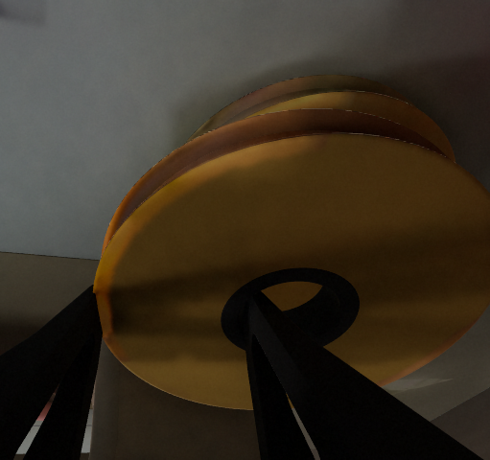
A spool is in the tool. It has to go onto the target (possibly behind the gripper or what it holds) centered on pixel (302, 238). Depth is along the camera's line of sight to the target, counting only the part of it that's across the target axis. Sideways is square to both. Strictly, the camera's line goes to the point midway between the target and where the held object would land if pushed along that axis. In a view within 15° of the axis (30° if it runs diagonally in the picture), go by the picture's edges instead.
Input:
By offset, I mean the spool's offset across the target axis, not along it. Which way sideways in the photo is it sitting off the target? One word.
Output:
left

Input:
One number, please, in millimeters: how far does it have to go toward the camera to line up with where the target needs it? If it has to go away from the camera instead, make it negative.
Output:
-14.9 mm

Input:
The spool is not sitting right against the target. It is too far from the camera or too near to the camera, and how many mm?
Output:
Too near to the camera, by 14.9 mm.

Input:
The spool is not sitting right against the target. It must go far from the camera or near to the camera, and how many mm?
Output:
Far from the camera, by 14.9 mm.

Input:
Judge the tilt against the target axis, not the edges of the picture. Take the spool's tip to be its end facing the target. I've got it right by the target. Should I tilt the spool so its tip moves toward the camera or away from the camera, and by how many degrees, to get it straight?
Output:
Tip toward the camera, 7°
